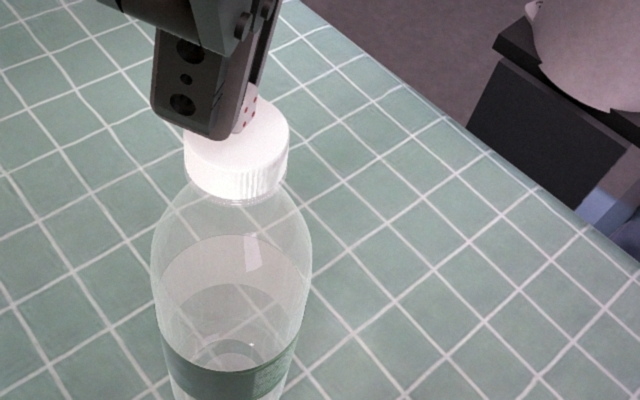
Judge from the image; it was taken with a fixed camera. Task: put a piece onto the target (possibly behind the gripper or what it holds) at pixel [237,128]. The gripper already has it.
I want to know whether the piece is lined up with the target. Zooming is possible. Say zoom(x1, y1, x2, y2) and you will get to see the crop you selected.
zoom(140, 30, 370, 260)
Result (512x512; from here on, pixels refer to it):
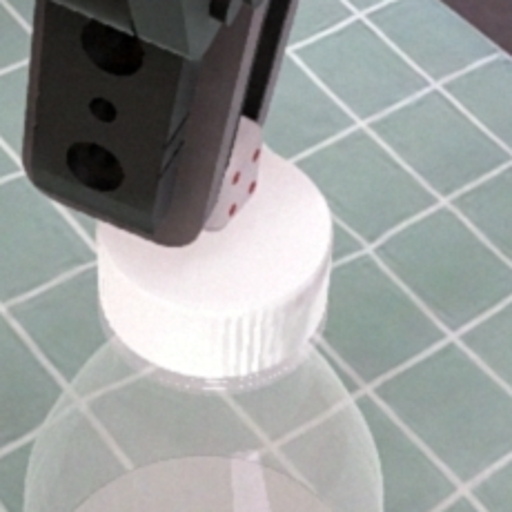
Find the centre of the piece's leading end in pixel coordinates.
(199, 199)
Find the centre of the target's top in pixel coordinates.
(216, 218)
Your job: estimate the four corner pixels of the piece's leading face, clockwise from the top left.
(182, 158), (260, 192), (217, 243), (136, 207)
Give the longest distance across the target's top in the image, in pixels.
236
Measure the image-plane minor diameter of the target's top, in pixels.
174
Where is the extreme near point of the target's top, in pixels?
(214, 310)
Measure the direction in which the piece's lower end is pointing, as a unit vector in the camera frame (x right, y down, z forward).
[-0.18, 0.65, 0.74]
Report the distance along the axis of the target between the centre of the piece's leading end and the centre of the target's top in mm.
3.9 mm
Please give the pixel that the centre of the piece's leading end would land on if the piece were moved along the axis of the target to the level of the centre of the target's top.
(199, 221)
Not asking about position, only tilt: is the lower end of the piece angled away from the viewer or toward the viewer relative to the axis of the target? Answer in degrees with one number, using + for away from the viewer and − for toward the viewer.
-5
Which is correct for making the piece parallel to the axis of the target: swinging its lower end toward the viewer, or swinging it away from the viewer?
away
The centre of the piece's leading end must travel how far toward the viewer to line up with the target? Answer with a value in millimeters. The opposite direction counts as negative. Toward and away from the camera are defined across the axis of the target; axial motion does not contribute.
-0.6
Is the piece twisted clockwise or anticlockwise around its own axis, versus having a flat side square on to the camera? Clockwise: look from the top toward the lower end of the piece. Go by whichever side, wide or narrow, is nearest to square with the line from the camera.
clockwise
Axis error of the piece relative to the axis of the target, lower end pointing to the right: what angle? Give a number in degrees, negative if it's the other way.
-3
